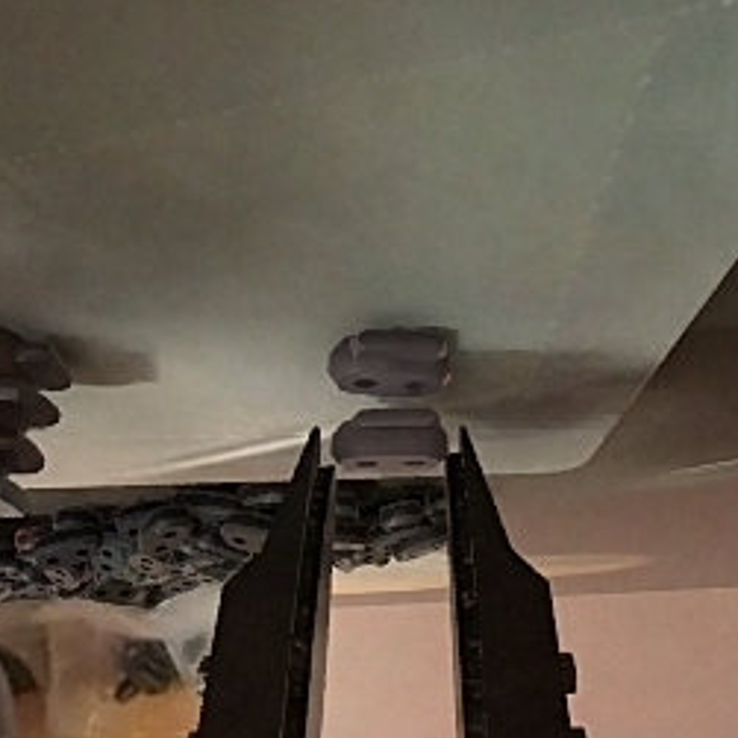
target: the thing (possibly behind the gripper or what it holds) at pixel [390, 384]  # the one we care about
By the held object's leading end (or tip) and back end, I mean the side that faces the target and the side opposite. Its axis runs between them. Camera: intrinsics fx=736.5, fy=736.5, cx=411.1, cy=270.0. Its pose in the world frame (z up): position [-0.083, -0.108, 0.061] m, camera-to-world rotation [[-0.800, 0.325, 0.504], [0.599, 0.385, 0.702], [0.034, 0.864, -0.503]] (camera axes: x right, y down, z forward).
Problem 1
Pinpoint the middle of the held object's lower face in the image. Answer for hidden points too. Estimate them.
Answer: (389, 426)
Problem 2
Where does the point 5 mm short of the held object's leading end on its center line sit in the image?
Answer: (389, 452)
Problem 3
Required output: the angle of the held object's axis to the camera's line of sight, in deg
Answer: 74.0
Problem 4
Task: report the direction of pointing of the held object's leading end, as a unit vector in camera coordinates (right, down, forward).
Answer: [-0.01, -0.88, 0.47]
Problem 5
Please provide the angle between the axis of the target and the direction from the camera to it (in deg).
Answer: 68.6
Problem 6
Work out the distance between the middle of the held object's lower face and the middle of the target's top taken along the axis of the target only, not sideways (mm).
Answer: 3
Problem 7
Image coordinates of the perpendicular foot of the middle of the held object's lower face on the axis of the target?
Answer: (390, 399)
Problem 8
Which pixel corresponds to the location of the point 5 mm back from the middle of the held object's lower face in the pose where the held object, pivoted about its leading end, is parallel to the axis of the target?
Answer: (390, 451)
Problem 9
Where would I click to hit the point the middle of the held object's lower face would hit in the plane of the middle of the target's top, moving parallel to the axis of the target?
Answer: (389, 411)
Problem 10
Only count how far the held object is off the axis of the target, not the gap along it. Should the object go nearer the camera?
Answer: Yes
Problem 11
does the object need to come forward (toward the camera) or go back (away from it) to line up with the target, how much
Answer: forward, 14 mm
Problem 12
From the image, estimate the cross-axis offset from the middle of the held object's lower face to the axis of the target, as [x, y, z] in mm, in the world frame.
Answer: [-9.0, -11.2, 0.0]
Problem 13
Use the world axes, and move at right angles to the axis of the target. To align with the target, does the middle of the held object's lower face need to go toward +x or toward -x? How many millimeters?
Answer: 9 mm -x
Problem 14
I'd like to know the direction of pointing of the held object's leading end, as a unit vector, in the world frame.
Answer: [-0.04, -0.02, -1.00]
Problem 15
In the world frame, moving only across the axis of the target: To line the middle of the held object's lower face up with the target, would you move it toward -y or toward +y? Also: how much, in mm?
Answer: 11 mm -y
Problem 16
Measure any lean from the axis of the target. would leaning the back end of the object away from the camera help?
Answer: no
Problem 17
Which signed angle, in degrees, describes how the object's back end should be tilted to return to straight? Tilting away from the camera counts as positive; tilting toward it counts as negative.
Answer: -2.3°
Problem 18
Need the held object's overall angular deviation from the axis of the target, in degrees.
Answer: 2.6
